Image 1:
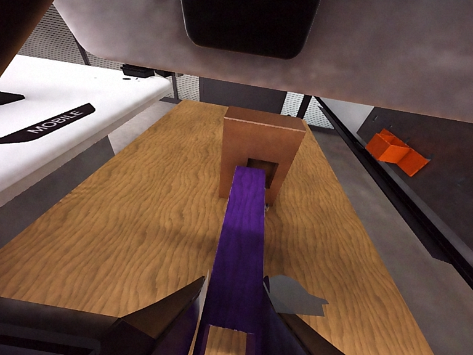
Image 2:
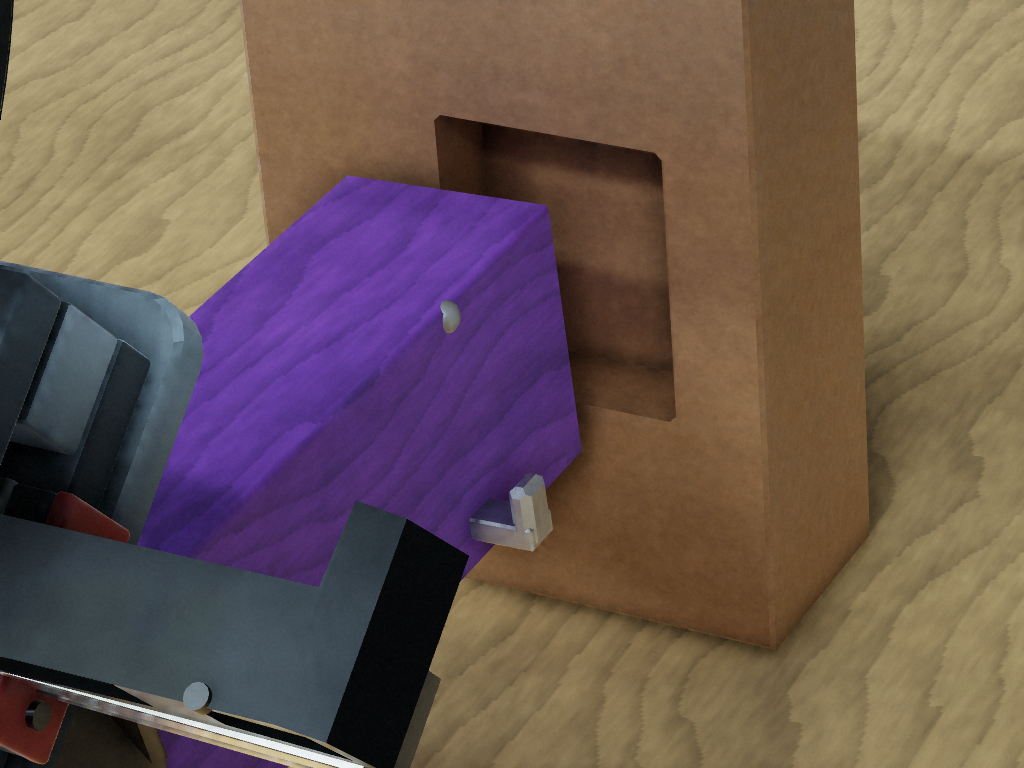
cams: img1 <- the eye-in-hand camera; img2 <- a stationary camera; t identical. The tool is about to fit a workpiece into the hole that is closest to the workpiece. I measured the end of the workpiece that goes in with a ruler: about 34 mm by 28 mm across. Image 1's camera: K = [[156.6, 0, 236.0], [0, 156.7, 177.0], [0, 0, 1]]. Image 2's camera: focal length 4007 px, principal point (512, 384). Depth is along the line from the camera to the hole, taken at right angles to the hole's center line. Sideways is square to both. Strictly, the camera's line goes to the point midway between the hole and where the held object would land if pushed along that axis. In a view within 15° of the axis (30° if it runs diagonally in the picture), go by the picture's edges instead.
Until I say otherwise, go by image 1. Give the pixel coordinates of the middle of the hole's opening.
(259, 174)
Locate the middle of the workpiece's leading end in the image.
(248, 179)
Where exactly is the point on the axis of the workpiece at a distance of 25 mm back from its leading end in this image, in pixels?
(246, 198)
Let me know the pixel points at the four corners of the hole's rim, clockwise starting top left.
(248, 157), (279, 163), (269, 189), (242, 184)
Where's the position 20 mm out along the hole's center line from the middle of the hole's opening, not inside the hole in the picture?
(259, 188)
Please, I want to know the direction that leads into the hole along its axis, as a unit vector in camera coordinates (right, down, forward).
[0.12, -0.66, 0.74]
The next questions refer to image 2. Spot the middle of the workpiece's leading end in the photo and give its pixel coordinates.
(465, 312)
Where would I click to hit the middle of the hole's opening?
(555, 269)
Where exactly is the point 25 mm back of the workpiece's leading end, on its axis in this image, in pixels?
(358, 418)
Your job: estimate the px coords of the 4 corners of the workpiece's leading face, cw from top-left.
(344, 171), (551, 202), (585, 453), (385, 416)
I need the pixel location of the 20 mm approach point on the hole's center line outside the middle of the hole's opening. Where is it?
(474, 348)
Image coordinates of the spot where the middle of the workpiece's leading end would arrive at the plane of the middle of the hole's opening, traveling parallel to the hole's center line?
(483, 295)
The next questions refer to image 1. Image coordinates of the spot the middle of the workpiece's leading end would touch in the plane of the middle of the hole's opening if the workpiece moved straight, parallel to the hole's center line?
(248, 176)
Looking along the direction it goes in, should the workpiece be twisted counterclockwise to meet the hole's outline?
No.
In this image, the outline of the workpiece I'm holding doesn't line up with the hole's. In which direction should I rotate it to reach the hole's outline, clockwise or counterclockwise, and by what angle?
Clockwise, 3°.
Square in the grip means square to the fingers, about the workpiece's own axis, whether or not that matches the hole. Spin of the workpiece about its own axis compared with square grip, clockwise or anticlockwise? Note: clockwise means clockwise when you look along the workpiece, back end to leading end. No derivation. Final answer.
Anticlockwise
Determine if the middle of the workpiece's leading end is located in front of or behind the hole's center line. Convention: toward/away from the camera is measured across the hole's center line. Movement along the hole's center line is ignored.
Behind
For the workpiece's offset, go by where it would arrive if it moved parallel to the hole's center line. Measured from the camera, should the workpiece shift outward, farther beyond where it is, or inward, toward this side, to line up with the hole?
Inward
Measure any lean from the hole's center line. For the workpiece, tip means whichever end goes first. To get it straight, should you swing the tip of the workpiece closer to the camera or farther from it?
farther
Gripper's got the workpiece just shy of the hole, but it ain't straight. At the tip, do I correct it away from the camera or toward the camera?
Away
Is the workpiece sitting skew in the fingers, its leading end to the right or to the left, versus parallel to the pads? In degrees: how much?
0°
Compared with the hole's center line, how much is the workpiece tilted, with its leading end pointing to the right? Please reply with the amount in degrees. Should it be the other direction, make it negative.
1
